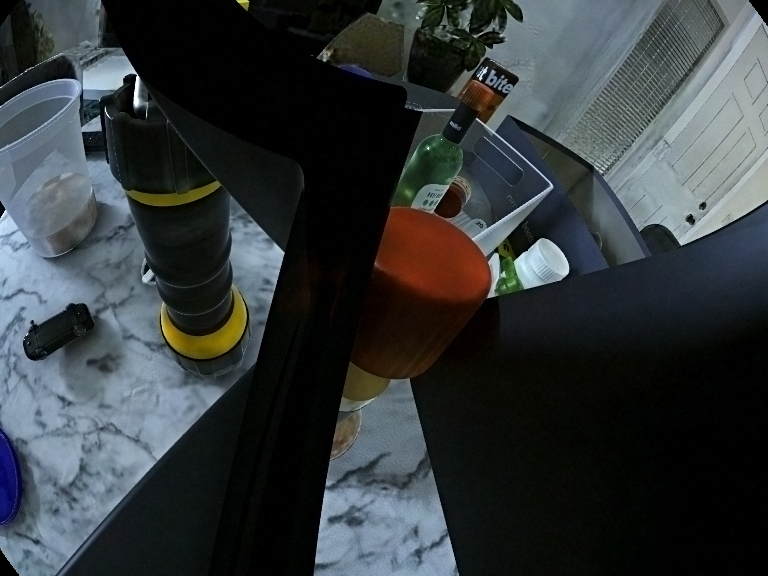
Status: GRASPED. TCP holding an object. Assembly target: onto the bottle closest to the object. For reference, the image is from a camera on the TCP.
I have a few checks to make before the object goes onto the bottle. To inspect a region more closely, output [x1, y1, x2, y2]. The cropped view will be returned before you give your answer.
[200, 140, 470, 410]
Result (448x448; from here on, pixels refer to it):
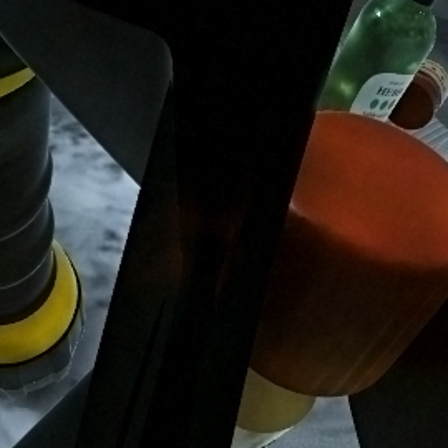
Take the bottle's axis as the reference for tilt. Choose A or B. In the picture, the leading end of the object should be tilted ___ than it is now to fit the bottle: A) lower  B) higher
B
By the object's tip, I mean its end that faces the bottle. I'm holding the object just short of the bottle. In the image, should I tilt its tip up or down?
Up
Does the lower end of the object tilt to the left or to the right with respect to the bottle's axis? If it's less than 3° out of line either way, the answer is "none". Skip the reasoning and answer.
none
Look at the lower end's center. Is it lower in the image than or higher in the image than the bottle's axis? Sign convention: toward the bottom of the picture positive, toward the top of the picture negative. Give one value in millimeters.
1.1
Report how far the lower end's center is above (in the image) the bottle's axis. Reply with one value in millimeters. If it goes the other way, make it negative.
-1.1
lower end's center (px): (309, 311)
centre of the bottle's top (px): (261, 372)
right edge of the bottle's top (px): (319, 380)
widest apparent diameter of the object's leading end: 192 px
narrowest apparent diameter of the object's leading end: 145 px
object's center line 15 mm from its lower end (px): (358, 227)
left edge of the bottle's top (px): (199, 363)
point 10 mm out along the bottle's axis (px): (280, 350)
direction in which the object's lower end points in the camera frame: [-0.33, 0.67, 0.67]
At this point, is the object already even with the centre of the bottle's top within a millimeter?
no
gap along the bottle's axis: 25.3 mm
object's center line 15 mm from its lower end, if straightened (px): (362, 247)
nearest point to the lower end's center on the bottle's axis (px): (318, 305)
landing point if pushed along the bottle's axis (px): (253, 377)
